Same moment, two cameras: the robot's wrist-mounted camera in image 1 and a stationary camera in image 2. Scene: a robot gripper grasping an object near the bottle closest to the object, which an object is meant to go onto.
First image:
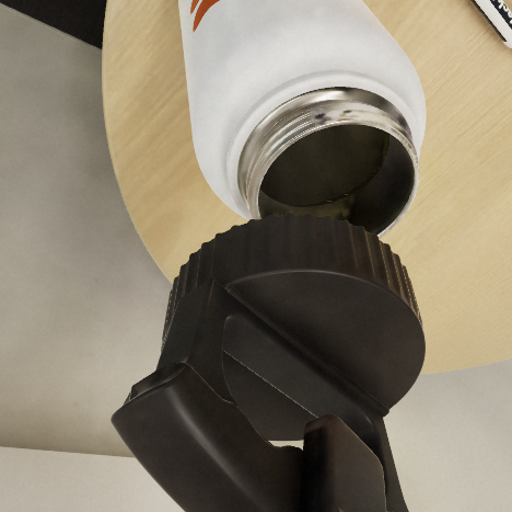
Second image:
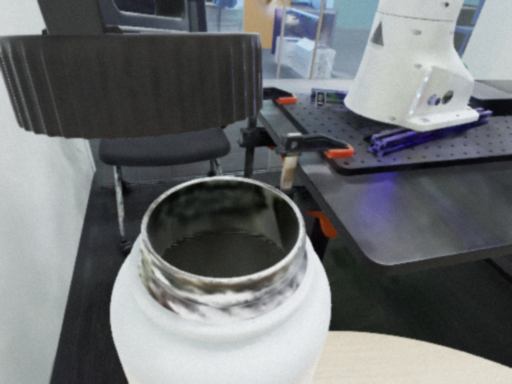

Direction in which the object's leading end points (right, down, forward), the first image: [-0.07, -0.57, 0.82]
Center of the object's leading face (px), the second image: (151,108)
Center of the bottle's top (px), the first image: (338,195)
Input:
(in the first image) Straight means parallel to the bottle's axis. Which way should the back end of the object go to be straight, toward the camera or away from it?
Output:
Away from the camera, by 6°.
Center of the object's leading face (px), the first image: (292,308)
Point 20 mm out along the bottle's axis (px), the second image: (225,169)
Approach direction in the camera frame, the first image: [-0.22, -0.62, 0.76]
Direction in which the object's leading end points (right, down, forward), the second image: [0.01, 0.90, 0.44]
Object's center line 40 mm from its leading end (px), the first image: (299,438)
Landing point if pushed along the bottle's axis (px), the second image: (163,202)
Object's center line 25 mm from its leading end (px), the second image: (137,16)
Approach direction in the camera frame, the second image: [-0.06, 0.82, 0.57]
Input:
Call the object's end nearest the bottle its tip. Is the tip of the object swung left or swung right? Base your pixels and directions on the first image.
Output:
It's swung right.
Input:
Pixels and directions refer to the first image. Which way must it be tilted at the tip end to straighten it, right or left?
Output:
left
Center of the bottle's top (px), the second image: (225,217)
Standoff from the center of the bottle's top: 36.3 mm
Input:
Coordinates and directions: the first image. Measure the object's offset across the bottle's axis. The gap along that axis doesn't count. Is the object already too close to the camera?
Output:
No
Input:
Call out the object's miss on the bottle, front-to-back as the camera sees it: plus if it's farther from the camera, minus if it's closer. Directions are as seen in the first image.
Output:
+3.4 mm
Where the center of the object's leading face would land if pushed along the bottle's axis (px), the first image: (271,225)
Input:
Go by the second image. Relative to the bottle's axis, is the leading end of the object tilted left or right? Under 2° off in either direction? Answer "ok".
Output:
Right
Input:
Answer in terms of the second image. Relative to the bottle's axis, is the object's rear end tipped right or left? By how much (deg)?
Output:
Left, 3°
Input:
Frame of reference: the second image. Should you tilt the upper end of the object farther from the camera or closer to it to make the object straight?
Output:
closer
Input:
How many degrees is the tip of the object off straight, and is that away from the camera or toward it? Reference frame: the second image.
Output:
9°, toward the camera
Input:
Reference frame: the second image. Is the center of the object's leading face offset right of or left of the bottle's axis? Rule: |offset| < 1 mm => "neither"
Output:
Left
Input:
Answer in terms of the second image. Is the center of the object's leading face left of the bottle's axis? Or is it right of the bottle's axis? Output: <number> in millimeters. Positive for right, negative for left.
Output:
-21.6
